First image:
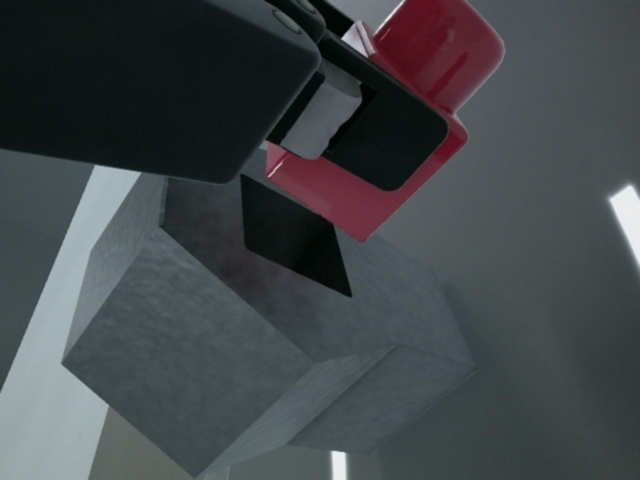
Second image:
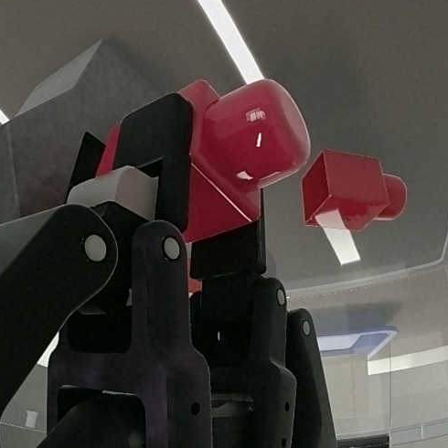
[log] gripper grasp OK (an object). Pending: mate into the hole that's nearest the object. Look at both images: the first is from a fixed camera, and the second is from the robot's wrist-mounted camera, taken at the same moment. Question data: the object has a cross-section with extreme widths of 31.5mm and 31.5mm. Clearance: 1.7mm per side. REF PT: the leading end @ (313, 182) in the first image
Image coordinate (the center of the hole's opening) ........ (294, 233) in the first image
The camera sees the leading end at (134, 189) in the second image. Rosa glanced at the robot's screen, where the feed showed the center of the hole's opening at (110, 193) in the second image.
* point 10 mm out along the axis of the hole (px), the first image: (316, 208)
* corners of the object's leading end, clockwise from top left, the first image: (268, 124), (351, 185), (363, 245), (265, 177)
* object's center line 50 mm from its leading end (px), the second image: (271, 128)
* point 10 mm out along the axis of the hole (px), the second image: (130, 186)
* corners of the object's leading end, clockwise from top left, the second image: (112, 126), (171, 181), (158, 254), (86, 200)
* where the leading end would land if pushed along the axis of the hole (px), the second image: (102, 201)
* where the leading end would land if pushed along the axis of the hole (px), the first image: (280, 221)
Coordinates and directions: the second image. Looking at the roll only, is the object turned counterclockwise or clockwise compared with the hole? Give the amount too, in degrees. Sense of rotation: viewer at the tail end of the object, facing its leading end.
clockwise, 7 degrees
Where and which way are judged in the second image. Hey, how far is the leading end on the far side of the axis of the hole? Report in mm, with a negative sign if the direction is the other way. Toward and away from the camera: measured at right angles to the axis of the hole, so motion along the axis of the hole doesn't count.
-5
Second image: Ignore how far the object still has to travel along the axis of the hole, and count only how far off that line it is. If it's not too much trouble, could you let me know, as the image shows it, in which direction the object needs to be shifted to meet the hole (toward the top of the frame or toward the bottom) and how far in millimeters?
Toward the top of the frame, 2 mm
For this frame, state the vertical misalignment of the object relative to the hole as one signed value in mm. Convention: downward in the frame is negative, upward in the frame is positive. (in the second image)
-2 mm
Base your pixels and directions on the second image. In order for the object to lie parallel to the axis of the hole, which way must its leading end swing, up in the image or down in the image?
up
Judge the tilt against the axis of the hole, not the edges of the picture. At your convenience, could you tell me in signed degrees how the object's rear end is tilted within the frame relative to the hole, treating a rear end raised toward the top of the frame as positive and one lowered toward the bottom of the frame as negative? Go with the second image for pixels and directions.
+2°
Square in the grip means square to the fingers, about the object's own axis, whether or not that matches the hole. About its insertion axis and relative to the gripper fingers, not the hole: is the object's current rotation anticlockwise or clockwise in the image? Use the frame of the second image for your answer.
clockwise
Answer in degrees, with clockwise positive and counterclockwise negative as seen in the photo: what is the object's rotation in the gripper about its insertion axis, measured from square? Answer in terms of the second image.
+10°
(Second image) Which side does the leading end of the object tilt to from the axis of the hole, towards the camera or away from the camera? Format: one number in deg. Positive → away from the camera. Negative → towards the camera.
-2
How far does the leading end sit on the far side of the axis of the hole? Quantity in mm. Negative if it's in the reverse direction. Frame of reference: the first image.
0
